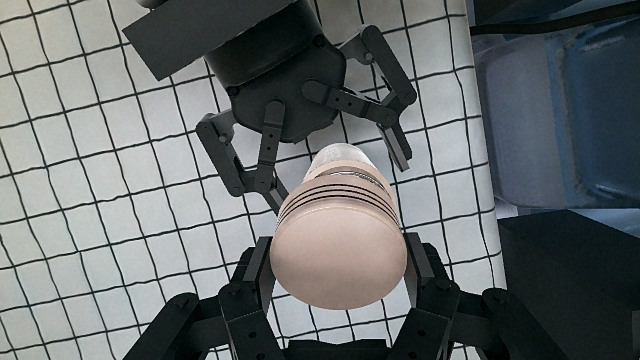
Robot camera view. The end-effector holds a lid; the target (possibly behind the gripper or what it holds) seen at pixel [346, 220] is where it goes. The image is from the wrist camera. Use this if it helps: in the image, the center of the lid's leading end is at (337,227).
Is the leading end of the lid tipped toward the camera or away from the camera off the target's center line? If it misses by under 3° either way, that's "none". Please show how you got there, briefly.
Leading end at (337,227)
20 mm back along its center line: (337,253)
If it were straight, that would be at (338,240)
The difference has a component of 13.4 px away from the camera
At about 2.04 px/mm, that's 13.4 / 2.04 = 6.6 mm
Its tail end leans asin(6.6 / 20) = 19° that way, so its leading end points toward the camera
Answer: toward

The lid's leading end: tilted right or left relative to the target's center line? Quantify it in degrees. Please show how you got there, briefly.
Leading end at (337,227)
20 mm back along its center line: (337,253)
If it were straight, that would be at (338,240)
The difference has a component of 1.3 px left
At about 2.13 px/mm, that's 1.3 / 2.13 = 0.6 mm
Its tail end leans asin(0.6 / 20) = 2° that way, so its leading end points right
Answer: right, 2°

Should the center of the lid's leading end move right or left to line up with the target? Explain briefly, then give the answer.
Leading end at (337,227), target at (346,220)
Gap along the axis ≈ 13.1 mm
Pushed straight on, it lands at (337,220)
Its miss has a component of 8.3 px left
Scale that way ≈ 1.81 px/mm
Offset = 8.3 / 1.81 = 4.6 mm
Answer: right

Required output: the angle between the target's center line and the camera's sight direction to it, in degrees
16°

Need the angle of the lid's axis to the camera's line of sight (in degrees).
37°

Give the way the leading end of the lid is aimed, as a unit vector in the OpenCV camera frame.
[0.04, -0.49, 0.87]

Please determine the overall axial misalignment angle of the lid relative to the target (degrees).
19°
